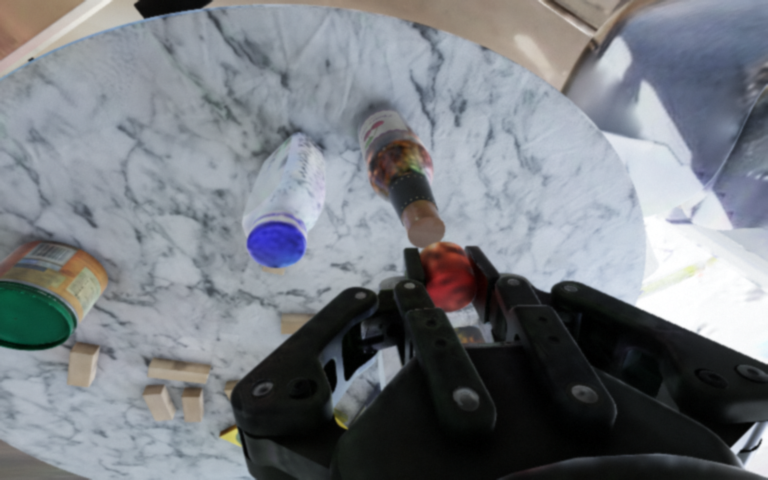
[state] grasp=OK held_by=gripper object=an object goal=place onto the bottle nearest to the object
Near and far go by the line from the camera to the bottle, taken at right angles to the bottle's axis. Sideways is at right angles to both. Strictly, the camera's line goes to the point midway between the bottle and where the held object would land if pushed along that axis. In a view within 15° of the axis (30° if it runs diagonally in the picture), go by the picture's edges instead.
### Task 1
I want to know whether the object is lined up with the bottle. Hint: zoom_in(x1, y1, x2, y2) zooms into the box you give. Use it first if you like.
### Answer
zoom_in(390, 190, 510, 310)
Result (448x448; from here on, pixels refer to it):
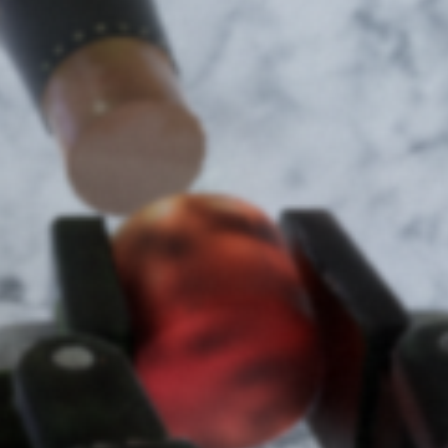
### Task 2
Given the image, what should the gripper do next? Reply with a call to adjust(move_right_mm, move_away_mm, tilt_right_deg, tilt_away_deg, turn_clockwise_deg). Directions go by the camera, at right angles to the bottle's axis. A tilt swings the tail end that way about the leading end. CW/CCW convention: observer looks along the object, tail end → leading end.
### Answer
adjust(-0.5, -0.2, 4, 5, 0)
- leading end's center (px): (190, 273)
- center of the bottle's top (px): (138, 161)
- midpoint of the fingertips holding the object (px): (183, 274)
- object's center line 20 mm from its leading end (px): (222, 376)
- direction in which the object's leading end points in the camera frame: [-0.04, -0.55, 0.84]
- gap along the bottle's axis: 2.60 cm
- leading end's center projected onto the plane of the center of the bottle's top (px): (141, 160)
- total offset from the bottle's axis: 0.06 cm
